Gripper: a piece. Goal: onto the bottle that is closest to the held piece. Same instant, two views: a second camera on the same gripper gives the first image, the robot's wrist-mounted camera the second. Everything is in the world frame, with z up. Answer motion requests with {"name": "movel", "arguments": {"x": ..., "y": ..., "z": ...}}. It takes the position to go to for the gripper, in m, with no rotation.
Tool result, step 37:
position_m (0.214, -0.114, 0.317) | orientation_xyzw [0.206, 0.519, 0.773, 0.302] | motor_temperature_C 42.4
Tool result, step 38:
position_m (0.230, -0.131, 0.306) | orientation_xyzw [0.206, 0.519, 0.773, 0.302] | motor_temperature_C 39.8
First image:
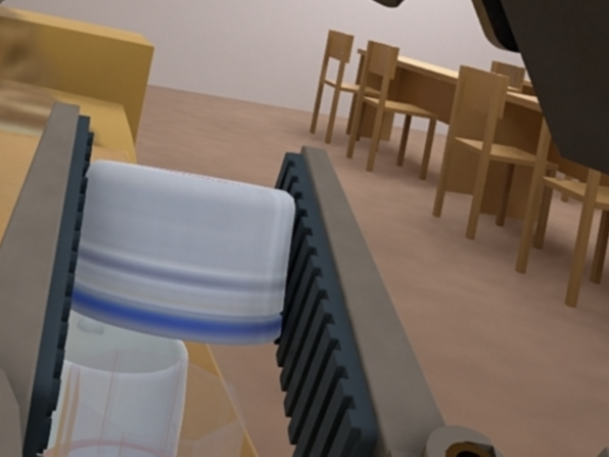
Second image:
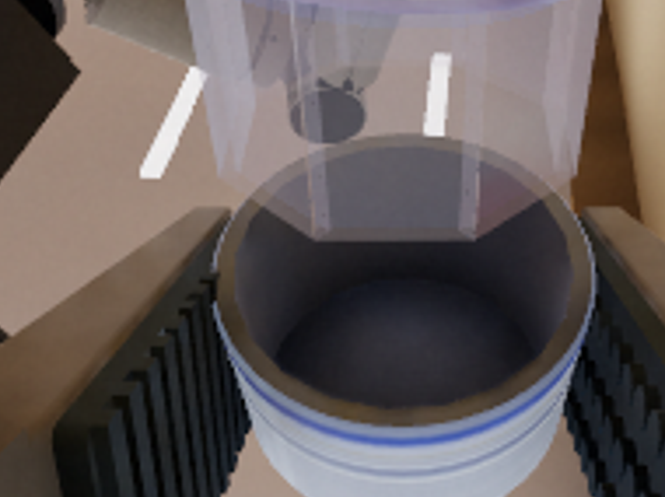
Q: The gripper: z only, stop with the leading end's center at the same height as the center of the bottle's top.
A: {"name": "movel", "arguments": {"x": 0.230, "y": -0.131, "z": 0.294}}

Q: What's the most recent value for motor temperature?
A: 39.8 C

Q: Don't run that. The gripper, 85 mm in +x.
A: {"name": "movel", "arguments": {"x": 0.315, "y": -0.131, "z": 0.306}}
